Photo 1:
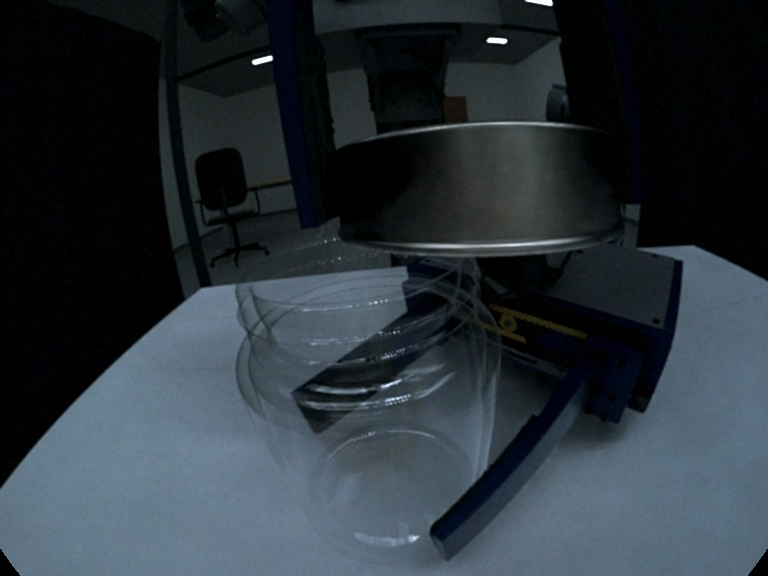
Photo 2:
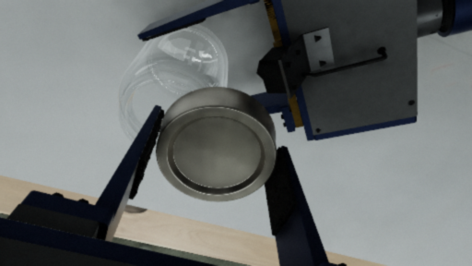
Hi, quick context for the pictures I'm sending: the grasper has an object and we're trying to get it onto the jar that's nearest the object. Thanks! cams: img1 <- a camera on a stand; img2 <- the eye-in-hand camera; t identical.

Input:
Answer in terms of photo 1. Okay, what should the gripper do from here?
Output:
Shift the object 33.4 mm left and 5.6 mm toward the camera. Then slide it straight on.
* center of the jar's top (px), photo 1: [353, 255]
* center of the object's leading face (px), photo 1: [480, 218]
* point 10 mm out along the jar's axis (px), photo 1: [347, 216]
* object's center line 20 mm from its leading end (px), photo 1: [474, 141]
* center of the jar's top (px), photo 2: [166, 122]
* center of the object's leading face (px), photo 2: [218, 139]
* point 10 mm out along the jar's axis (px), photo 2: [163, 131]
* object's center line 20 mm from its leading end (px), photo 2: [216, 158]
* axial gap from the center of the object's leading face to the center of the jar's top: 6.1 mm
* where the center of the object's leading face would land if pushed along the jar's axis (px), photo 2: [218, 133]
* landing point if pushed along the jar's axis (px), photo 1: [481, 241]

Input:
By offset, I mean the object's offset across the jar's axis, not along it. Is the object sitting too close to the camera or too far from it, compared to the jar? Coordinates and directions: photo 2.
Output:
Too far

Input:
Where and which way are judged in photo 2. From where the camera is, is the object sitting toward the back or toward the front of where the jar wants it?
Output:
back
